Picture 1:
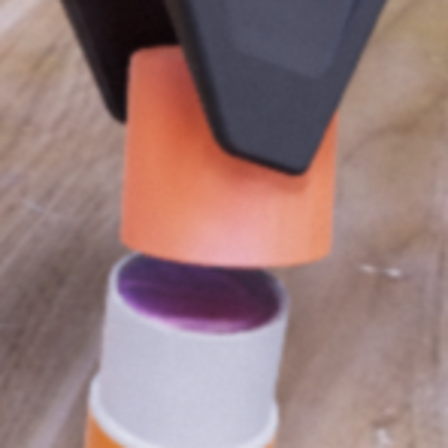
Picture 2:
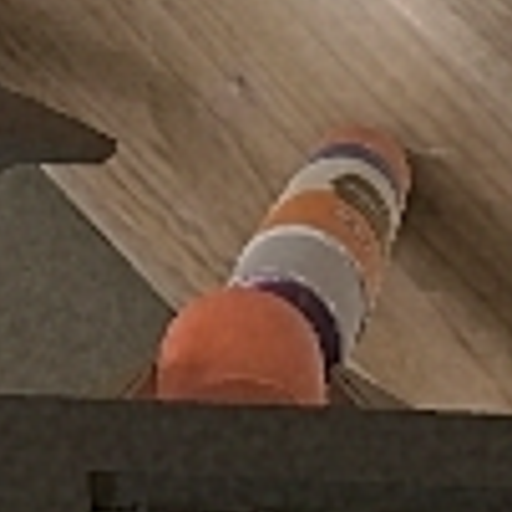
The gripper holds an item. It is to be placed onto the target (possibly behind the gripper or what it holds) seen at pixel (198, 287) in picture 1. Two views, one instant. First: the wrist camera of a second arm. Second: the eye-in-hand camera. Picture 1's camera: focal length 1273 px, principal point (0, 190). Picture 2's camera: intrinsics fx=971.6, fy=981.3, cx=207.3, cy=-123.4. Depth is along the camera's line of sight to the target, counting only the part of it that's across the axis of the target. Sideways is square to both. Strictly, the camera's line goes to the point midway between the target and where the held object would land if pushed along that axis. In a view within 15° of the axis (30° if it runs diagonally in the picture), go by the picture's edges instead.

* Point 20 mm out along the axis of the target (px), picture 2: (246, 402)

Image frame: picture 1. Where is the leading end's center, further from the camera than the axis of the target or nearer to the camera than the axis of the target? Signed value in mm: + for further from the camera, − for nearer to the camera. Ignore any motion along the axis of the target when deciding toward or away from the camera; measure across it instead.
-3.2

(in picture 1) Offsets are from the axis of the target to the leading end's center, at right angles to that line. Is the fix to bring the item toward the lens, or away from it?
Away from the lens, 3.2 mm.
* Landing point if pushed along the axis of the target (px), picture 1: (215, 301)

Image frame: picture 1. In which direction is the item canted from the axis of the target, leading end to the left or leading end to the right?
Right

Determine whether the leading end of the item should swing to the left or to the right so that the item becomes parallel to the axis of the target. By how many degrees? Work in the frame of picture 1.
Left, 4.7°

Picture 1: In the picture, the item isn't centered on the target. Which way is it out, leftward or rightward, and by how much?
Rightward, 2.4 mm

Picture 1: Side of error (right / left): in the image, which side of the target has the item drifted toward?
Right
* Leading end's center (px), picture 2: (240, 365)

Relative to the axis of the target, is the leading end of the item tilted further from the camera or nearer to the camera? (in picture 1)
Nearer
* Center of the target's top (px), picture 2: (276, 342)
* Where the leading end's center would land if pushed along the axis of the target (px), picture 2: (254, 340)
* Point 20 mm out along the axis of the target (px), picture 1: (217, 154)
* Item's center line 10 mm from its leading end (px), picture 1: (228, 167)
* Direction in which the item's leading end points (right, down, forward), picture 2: [0.03, -0.09, 1.00]
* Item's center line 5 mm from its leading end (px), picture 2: (240, 383)
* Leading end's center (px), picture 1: (224, 242)
